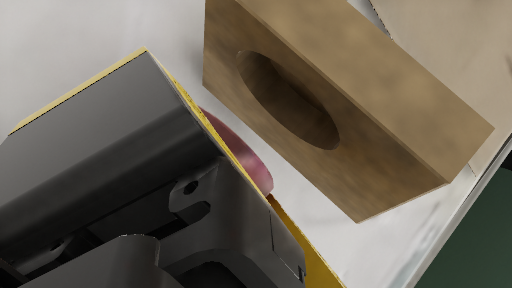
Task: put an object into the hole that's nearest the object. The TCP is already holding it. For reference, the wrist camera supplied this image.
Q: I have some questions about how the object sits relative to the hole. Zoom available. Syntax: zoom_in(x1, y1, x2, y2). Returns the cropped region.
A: zoom_in(130, 0, 410, 280)
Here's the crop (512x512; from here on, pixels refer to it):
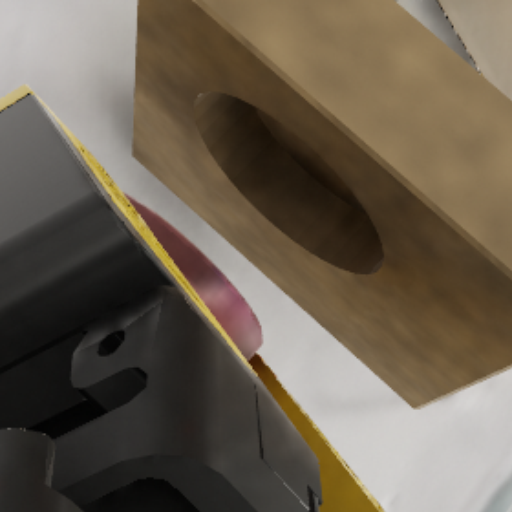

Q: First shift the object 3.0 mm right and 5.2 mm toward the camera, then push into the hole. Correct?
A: Yes. It's already straight, so go ahead.

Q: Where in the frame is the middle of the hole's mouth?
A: (285, 186)

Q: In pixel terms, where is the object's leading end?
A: (181, 264)

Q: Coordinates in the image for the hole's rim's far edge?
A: (259, 212)

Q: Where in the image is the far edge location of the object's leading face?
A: (167, 280)

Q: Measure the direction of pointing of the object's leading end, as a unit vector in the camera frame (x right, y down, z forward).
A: [0.66, -0.71, 0.23]

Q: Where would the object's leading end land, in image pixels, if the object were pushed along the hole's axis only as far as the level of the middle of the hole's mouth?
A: (262, 180)
